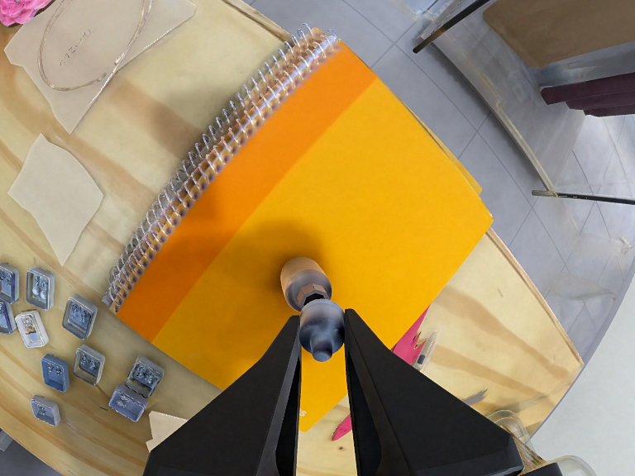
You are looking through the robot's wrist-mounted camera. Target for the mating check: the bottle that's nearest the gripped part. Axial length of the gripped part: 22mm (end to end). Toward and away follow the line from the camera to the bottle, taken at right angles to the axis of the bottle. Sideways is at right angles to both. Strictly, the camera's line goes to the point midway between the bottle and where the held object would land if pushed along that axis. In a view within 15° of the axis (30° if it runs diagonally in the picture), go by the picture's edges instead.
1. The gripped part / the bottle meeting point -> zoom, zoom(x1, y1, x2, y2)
zoom(250, 270, 370, 390)
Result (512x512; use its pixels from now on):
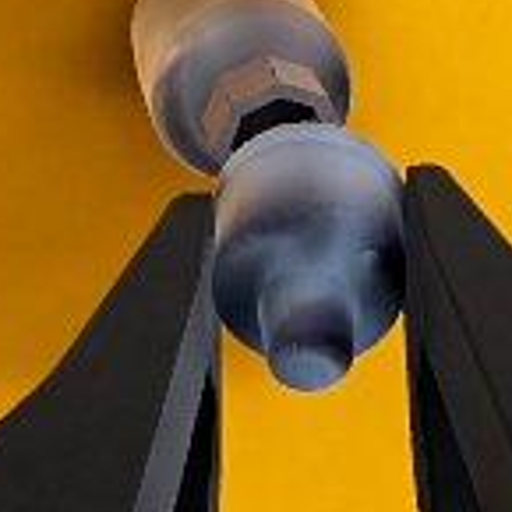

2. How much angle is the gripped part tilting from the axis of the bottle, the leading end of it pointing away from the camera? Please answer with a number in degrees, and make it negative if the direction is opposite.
-1.9

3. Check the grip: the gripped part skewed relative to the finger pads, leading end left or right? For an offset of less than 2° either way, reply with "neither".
neither

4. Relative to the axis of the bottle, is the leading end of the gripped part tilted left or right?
Right

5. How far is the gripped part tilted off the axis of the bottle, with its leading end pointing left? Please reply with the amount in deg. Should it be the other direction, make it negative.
-13.7

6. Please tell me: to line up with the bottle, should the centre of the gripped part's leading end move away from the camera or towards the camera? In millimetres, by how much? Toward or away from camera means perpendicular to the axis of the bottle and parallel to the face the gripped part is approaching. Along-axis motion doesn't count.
Towards, 0.7 mm

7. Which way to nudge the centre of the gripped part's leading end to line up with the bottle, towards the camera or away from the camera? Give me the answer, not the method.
Towards

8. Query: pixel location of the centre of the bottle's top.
(281, 146)

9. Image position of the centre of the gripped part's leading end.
(311, 206)

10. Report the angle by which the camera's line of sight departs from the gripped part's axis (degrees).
32.1°

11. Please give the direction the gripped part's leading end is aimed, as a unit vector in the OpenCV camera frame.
[0.01, -0.30, 0.95]

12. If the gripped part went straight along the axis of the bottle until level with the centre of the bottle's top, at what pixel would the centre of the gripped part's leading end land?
(283, 152)
